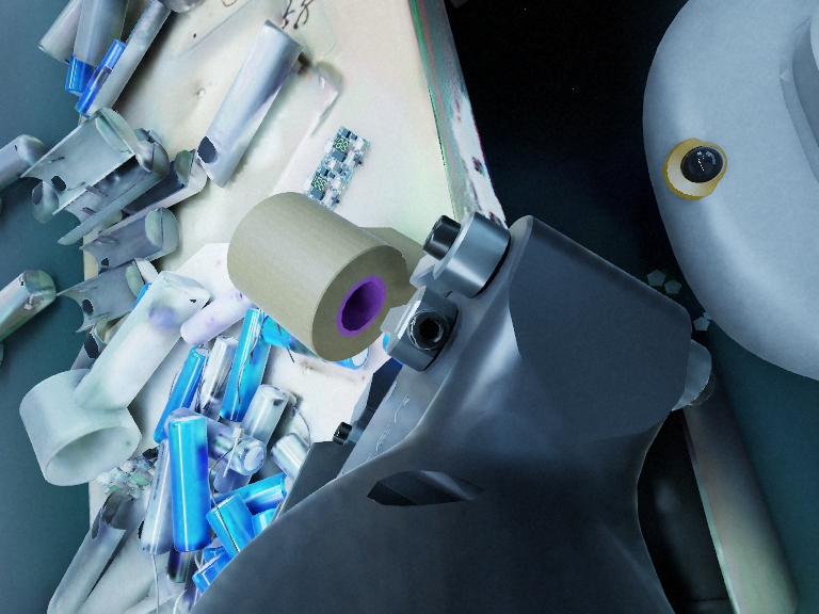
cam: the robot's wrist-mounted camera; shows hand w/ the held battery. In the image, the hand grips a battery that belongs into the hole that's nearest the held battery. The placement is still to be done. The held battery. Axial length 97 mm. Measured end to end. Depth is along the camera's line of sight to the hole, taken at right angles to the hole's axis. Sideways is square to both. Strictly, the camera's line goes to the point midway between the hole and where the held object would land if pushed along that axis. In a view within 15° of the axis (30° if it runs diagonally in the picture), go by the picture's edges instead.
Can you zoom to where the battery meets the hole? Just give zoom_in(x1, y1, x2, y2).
zoom_in(310, 240, 430, 360)
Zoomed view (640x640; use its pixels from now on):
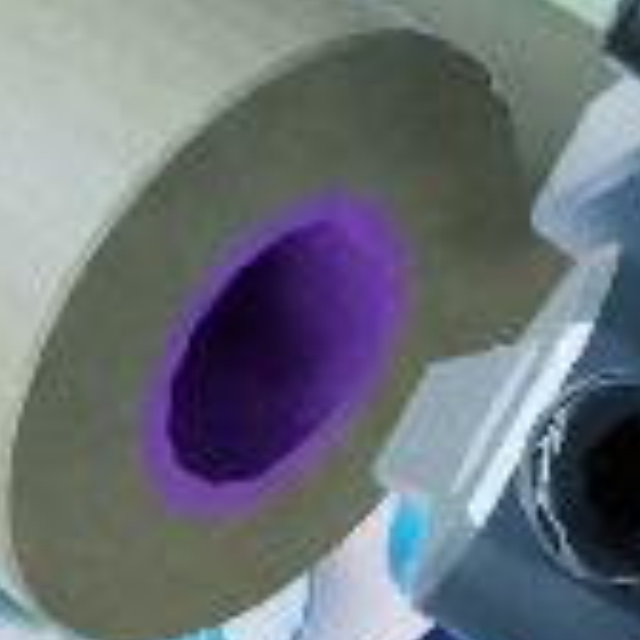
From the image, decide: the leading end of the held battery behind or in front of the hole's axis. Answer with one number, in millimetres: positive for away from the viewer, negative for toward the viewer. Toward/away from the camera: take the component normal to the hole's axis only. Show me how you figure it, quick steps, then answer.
Leading end at x=470, y=478, hole at x=283, y=353
Gap along the axis ≈ 16.2 mm
Pushed straight in, it lands at x=303, y=362
Its miss has a component of 21.3 px away from the viewer
Scale that way ≈ 7.76 px/mm
Offset = 21.3 / 7.76 = 2.7 mm
Final answer: 2.7
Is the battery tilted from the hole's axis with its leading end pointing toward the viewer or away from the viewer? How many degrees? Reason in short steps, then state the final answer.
Leading end at x=470, y=478
10 mm back along its center line: x=582, y=560
If it were straight, that would be at x=581, y=555
The difference has a component of 4.2 px away from the viewer
At about 6.5 px/mm, that's 4.2 / 6.5 = 0.6 mm
Its back end leans asin(0.6 / 10) = 3° that way, so its leading end points toward the viewer
Final answer: 3 degrees toward
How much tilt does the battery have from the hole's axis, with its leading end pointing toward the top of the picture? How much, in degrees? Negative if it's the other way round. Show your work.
Leading end at x=470, y=478
10 mm back along its center line: x=582, y=560
If it were straight, that would be at x=581, y=555
The difference has a component of 4.1 px toward the bottom of the picture
At about 15.2 px/mm, that's 4.1 / 15.2 = 0.3 mm
Its back end leans asin(0.3 / 10) = 2° that way, so its leading end points toward the top of the picture
Final answer: 2
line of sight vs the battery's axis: 66 degrees
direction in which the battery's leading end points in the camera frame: [-0.74, -0.53, 0.42]
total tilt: 4 degrees
